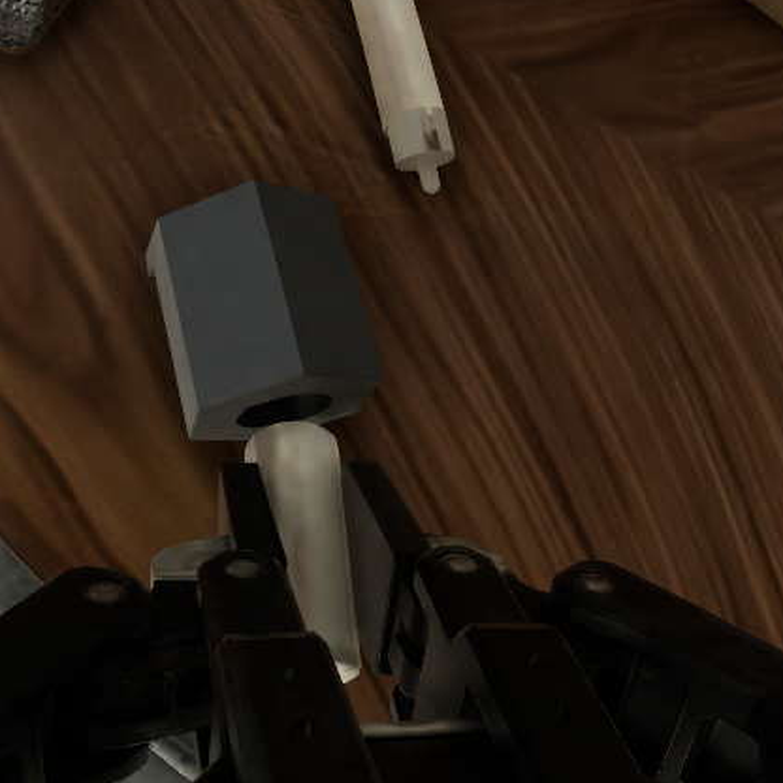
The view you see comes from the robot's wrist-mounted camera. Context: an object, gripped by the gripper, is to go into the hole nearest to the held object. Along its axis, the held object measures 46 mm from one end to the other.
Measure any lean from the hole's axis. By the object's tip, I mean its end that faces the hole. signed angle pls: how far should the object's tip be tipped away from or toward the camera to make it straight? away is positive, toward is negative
-18°

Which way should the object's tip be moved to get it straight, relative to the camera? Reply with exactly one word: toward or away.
toward

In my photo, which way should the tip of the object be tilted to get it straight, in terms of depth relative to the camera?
Toward the camera

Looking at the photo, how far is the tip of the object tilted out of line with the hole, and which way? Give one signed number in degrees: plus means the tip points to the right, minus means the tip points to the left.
6°

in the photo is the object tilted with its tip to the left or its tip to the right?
right
